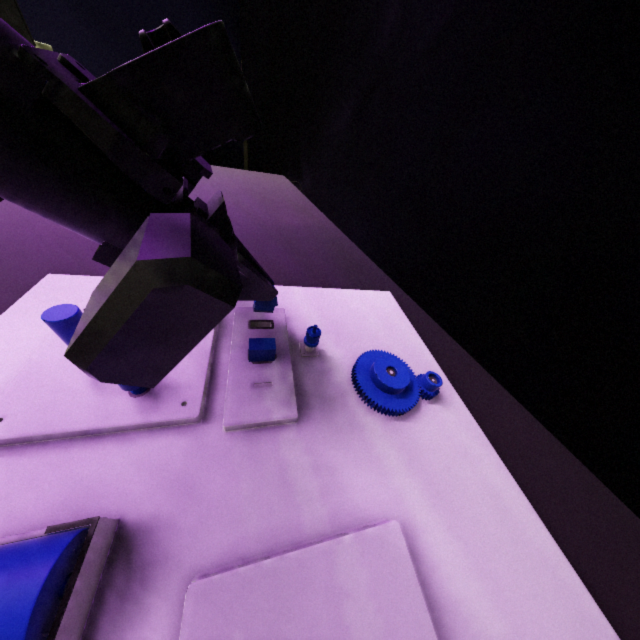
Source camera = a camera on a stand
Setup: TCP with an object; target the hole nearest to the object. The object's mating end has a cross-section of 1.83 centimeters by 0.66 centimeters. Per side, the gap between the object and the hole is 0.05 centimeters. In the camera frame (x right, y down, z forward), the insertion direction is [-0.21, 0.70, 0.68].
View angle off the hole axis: 43.3°
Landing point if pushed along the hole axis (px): (262, 321)
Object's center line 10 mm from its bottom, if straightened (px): (263, 302)
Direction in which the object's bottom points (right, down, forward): [-0.38, 0.73, 0.57]
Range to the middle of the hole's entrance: 21.6 cm
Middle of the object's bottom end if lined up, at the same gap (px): (261, 313)
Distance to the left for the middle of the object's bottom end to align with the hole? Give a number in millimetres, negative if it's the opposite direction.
1.2
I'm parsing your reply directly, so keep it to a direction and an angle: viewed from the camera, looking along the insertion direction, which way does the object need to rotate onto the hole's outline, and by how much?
clockwise 8.7°
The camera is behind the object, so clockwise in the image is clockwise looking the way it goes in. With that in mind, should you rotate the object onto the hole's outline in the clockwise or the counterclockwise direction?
Rotate it in the clockwise direction.
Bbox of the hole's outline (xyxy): [250, 321, 271, 327]
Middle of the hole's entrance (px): (261, 324)
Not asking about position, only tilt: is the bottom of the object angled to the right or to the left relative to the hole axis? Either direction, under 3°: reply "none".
Left
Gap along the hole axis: 14.8 mm
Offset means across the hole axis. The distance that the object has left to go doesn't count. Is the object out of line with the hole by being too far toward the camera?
No
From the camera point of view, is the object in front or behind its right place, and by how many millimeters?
Behind, 4.5 mm
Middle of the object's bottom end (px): (262, 310)
